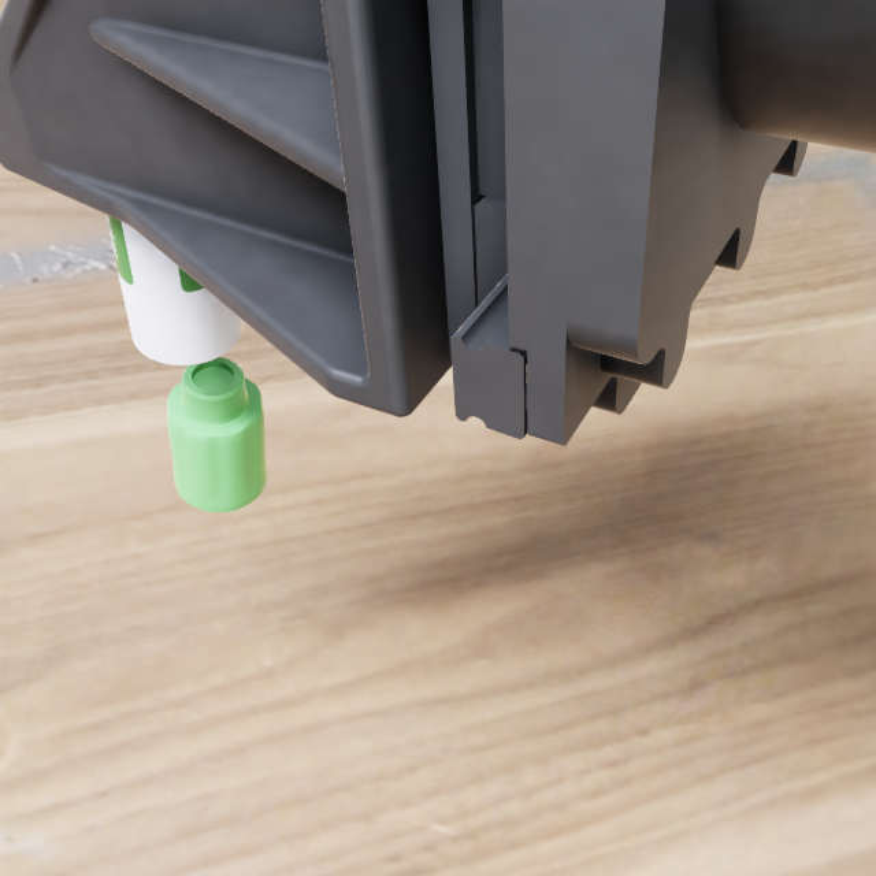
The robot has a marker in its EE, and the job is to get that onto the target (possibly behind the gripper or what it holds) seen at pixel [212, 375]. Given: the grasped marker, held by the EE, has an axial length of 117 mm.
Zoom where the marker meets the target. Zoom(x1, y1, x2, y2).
zoom(110, 250, 330, 470)
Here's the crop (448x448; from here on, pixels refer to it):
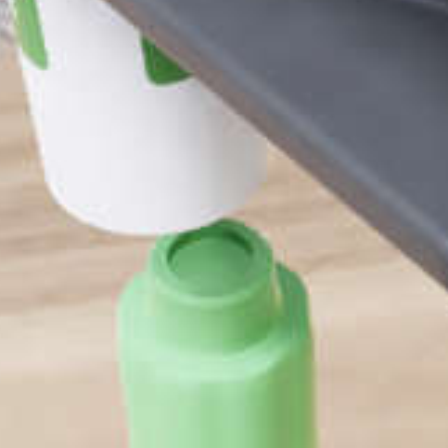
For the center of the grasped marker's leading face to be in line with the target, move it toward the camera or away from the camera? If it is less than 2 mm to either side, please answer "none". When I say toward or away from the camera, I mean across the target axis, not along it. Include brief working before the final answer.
Lower end at [160, 166], target at [210, 256]
Gap along the axis ≈ 13.7 mm
Pushed straight on, it lands at [173, 289]
Its miss has a component of 29.5 px toward the camera
Scale that way ≈ 8.66 px/mm
Offset = 29.5 / 8.66 = 3.4 mm
Answer: Away
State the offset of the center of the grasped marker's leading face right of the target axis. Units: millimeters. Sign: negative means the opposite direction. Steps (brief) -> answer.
Lower end at [160, 166], target at [210, 256]
Gap along the axis ≈ 13.7 mm
Pushed straight on, it lands at [173, 289]
Its miss has a component of 39.7 px left
Scale that way ≈ 12.3 px/mm
Offset = 39.7 / 12.3 = 3.2 mm
Answer: -3.2
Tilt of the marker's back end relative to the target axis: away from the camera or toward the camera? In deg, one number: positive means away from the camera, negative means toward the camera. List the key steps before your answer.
If it were straight, the marker would be seen about 47° from end-on
It's seen about 51° from end-on
Its back end leans 51 - 47 = 4° away from the camera, so its lower end points toward the camera
Answer: 4
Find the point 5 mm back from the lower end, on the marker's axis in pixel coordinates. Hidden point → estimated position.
[152, 115]
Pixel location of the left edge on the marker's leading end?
[46, 178]
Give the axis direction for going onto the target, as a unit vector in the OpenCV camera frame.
[-0.10, 0.66, 0.74]
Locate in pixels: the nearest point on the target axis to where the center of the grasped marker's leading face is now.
[199, 133]
